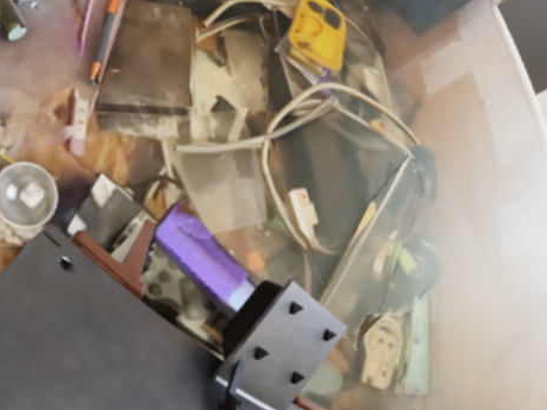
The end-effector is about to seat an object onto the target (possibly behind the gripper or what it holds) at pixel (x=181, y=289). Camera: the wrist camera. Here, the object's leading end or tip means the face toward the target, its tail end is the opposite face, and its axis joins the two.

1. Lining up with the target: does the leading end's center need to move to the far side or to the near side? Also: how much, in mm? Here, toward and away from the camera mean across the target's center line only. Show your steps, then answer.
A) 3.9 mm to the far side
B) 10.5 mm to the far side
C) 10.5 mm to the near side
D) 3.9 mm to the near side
Leading end at [203, 266], target at [181, 289]
Gap along the axis ≈ 24.2 mm
Pushed straight on, it lands at [184, 270]
Its miss has a component of 6.2 px to the far side
Scale that way ≈ 1.61 px/mm
Offset = 6.2 / 1.61 = 3.9 mm
So: D

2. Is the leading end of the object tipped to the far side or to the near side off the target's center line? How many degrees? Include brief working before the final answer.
If it were straight, the object would be seen about 28° from end-on
It's seen about 33° from end-on
Its tail end leans 33 - 28 = 5° to the far side, so its leading end points to the near side
So: near side, 5°

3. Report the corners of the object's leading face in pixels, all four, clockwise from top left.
[171, 204], [255, 291], [235, 323], [144, 234]

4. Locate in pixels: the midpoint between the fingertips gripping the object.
[191, 290]

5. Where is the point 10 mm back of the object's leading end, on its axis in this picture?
[214, 263]

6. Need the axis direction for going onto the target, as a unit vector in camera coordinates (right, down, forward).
[-0.54, 0.37, 0.75]

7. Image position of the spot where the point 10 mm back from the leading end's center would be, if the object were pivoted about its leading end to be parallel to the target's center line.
[212, 264]

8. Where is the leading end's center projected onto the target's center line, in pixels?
[200, 287]
